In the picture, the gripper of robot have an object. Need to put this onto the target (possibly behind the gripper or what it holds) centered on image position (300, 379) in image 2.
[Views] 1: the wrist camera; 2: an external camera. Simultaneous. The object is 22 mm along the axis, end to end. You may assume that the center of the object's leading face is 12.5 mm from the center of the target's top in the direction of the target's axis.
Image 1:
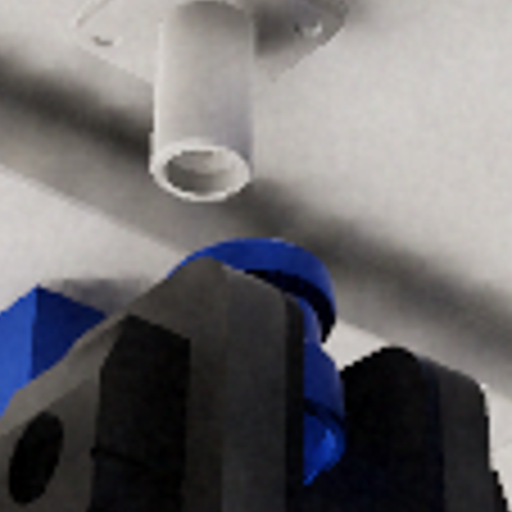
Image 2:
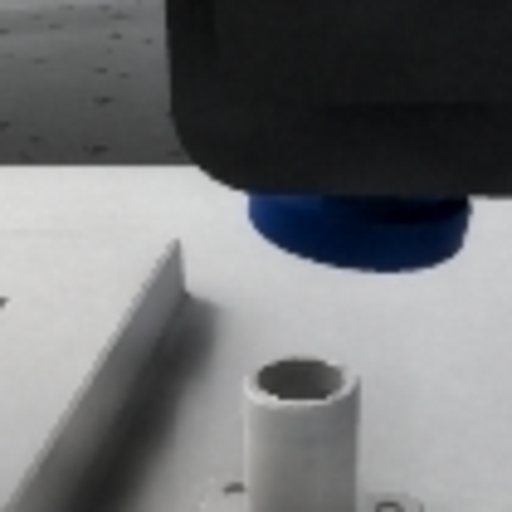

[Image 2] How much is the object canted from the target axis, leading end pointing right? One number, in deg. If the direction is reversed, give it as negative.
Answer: -9.3
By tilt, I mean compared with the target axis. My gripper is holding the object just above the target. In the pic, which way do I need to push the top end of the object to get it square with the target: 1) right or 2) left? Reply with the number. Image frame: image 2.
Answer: 2
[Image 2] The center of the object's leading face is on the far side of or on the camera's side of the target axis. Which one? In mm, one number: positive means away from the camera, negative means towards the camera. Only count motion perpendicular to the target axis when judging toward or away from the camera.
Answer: -2.2
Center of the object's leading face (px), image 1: [245, 292]
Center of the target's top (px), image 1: [202, 172]
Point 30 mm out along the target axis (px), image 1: [190, 508]
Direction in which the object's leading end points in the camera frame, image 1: [-0.08, -0.82, 0.57]
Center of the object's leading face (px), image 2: [351, 229]
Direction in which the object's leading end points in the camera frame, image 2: [-0.03, 0.89, 0.46]
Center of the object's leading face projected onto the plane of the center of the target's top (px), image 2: [349, 395]
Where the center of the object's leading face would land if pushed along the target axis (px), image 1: [247, 161]
